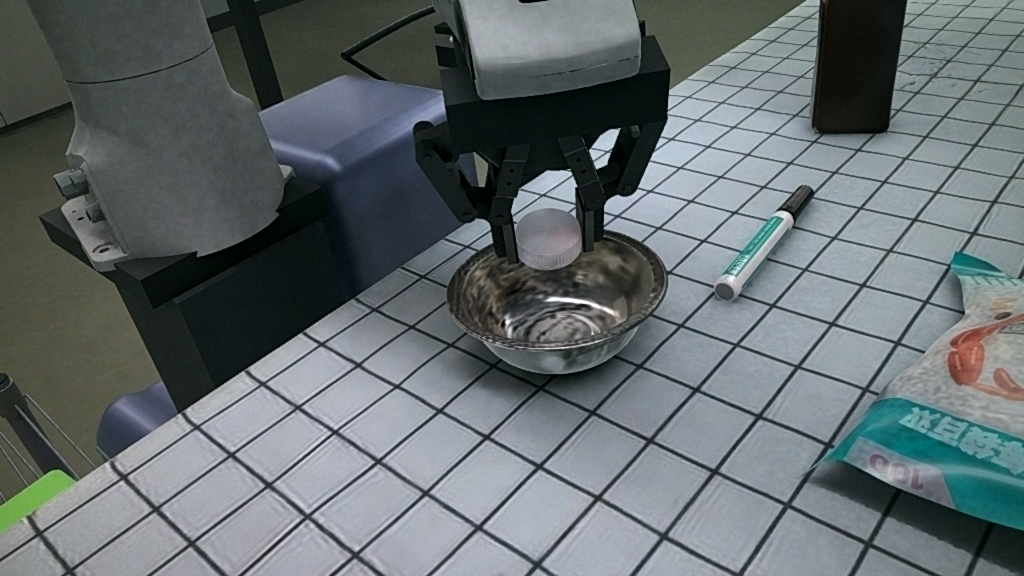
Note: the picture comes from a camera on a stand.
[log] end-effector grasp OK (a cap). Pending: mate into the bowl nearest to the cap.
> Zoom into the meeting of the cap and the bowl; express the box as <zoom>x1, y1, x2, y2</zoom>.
<zoom>370, 120, 740, 490</zoom>
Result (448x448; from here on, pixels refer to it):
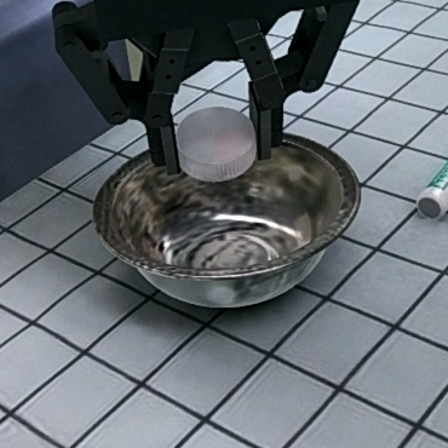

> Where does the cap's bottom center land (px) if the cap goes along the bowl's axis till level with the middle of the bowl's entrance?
(218, 174)

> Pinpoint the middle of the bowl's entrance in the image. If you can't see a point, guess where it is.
(225, 193)

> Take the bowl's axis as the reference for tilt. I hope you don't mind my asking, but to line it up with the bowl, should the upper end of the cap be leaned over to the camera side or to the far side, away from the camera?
Far side

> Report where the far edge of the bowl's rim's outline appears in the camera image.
(218, 133)

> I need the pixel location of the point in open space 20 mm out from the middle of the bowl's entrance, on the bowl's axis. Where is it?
(221, 159)

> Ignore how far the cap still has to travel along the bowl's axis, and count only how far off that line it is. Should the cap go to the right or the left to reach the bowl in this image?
The right

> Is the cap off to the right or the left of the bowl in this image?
The left

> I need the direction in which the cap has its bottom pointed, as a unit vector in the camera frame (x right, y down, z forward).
[0.09, 0.68, 0.73]

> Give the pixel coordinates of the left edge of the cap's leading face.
(176, 157)

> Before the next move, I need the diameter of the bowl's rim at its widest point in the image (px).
239 px

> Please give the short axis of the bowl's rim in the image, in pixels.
133 px

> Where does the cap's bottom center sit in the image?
(216, 153)

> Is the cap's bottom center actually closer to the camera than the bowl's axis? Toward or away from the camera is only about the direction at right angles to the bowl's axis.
no
